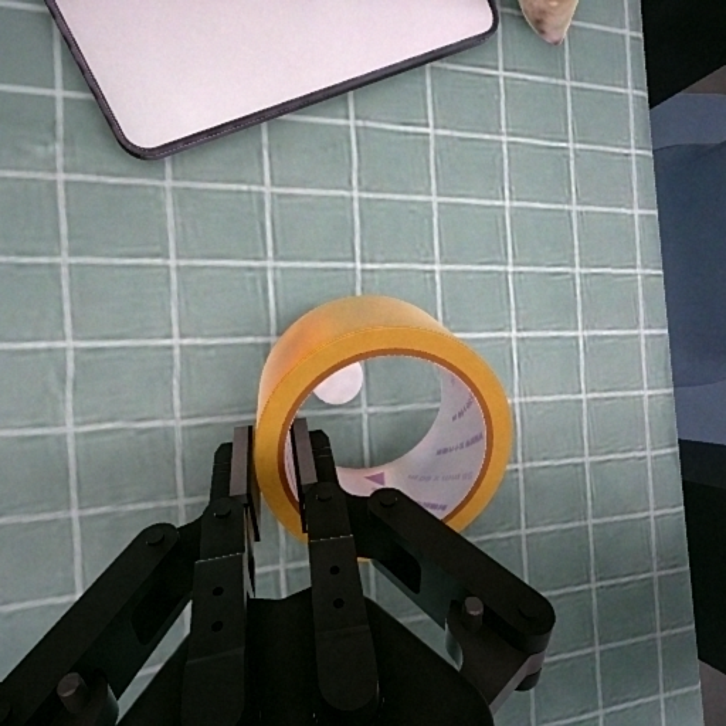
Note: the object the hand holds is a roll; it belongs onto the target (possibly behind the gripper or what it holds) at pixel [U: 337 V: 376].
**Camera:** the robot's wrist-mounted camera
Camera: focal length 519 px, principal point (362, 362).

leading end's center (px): (364, 397)
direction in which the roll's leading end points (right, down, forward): [-0.16, -0.31, 0.94]
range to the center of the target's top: 26.8 cm
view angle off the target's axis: 14 degrees
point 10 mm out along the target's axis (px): (342, 376)
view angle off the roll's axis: 24 degrees

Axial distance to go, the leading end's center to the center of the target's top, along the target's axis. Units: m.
Hard to tell from nearly end-on: about 0.019 to 0.047 m. A look from the side would help.
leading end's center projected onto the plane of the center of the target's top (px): (345, 394)
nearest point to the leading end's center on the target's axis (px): (355, 376)

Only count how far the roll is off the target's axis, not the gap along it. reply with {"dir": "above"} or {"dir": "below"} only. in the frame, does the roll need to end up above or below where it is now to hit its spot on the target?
{"dir": "above"}

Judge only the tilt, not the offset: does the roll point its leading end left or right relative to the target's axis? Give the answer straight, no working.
right

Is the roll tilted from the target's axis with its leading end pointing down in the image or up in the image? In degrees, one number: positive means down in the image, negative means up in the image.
-20

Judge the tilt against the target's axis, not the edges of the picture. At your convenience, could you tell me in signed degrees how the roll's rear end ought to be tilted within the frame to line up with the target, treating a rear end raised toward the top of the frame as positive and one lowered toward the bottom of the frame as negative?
+20°
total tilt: 21 degrees
